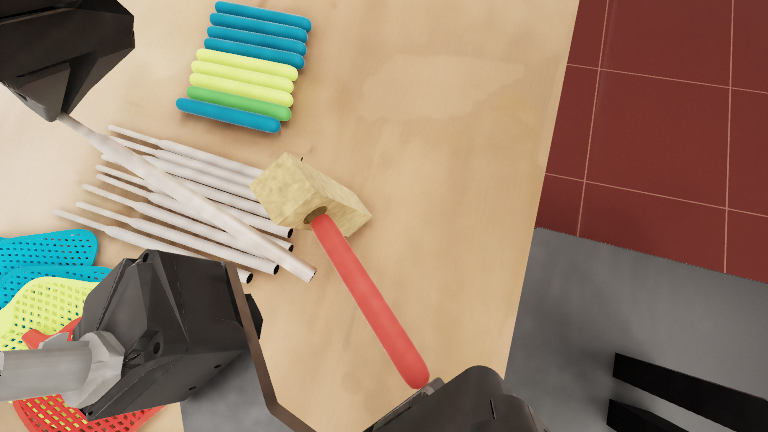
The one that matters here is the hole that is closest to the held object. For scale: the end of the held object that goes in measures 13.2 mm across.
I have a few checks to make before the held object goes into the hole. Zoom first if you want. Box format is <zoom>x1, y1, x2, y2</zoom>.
<zoom>270, 160, 400, 290</zoom>
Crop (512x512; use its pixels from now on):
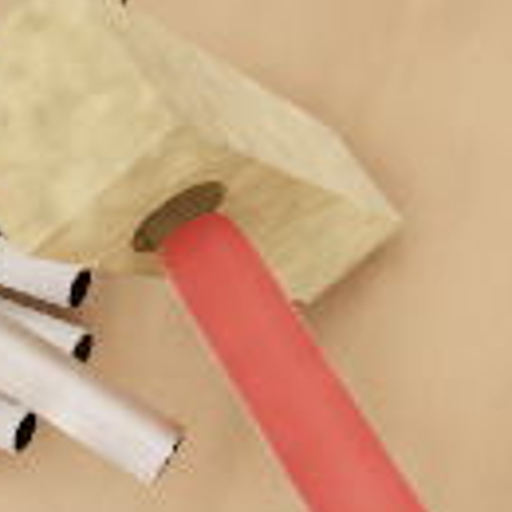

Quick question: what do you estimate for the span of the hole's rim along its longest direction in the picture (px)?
112 px

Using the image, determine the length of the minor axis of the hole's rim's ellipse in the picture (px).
40 px

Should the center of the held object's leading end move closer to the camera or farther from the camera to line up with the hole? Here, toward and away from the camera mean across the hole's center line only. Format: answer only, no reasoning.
Closer

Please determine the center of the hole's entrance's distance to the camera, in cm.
17.7 cm

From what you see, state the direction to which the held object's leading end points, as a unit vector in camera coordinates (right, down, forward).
[-0.55, -0.79, 0.26]

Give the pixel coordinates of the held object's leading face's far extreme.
[201, 245]

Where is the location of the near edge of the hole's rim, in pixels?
[167, 200]

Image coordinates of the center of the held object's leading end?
[193, 234]

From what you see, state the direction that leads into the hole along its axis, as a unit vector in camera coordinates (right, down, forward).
[-0.60, -0.76, 0.24]

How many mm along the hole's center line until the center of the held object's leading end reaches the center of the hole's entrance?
1.2 mm

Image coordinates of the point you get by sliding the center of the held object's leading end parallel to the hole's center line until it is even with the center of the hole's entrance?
[188, 227]

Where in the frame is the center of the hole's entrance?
[179, 217]

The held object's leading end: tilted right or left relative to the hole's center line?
Right

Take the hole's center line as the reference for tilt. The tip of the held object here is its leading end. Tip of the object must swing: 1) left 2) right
1

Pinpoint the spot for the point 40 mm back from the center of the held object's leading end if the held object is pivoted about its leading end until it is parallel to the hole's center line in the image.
[353, 454]
